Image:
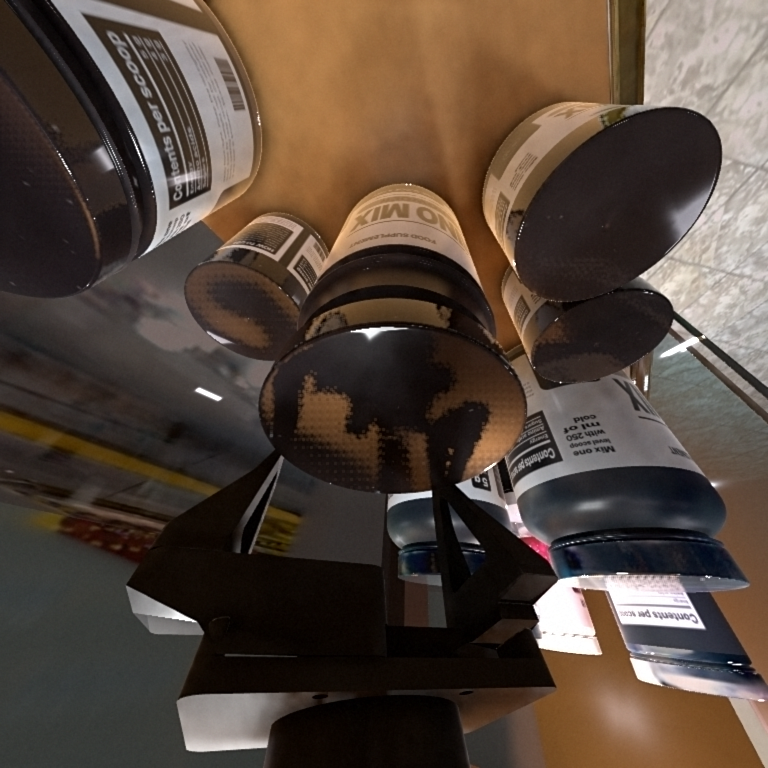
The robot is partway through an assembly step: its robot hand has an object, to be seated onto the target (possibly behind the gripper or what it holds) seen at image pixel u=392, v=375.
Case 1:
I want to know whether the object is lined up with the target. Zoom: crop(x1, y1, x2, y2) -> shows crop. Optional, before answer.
crop(220, 150, 570, 500)
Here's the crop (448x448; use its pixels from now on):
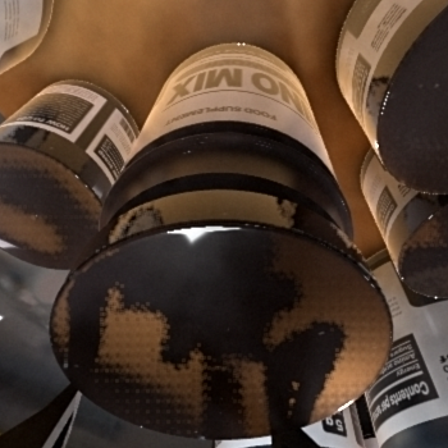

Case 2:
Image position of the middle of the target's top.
(221, 289)

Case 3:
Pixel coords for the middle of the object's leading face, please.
(218, 330)

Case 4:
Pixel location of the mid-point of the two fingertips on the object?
(185, 404)

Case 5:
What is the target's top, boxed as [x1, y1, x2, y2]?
[96, 172, 352, 355]

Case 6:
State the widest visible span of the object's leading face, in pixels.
309

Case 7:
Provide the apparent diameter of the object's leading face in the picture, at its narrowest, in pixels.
217

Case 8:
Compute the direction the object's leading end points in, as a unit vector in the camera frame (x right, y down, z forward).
[0.03, -0.68, 0.74]

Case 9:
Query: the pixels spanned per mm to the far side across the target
1.5

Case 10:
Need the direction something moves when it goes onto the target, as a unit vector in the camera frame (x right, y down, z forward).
[0.07, -0.75, 0.66]

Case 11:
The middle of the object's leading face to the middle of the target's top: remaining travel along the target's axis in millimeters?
23.7 mm

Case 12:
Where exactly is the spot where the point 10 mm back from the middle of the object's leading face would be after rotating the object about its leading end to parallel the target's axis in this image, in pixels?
(217, 350)

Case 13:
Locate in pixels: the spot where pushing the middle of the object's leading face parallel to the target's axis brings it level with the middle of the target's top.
(221, 289)

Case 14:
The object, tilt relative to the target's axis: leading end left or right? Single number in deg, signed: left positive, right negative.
2

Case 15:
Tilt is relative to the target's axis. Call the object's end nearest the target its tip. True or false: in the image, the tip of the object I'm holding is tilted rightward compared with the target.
False

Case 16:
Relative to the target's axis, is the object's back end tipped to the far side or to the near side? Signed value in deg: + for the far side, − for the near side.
-6
